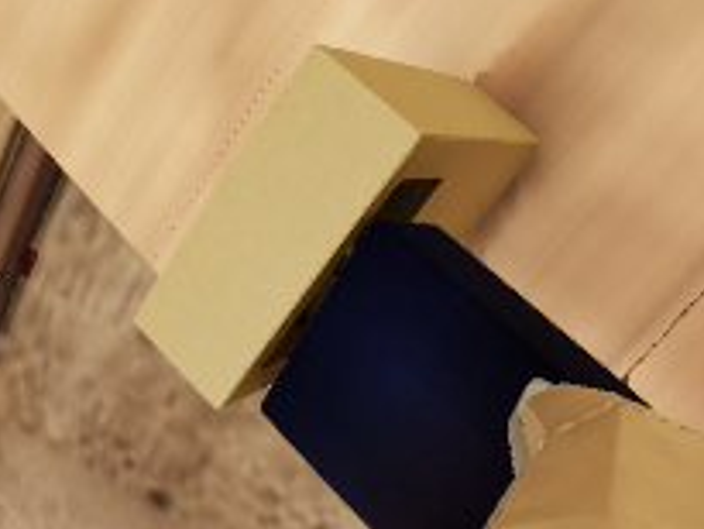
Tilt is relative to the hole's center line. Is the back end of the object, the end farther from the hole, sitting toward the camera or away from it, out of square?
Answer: Toward the camera
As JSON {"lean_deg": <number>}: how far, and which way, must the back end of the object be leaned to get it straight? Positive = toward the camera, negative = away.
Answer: {"lean_deg": -13}
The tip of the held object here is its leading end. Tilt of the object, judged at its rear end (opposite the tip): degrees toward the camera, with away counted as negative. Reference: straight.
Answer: 13°
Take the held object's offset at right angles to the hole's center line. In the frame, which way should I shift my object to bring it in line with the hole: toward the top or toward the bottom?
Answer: top
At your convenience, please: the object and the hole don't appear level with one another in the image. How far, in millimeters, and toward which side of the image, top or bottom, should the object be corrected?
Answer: Toward the top, 8.8 mm
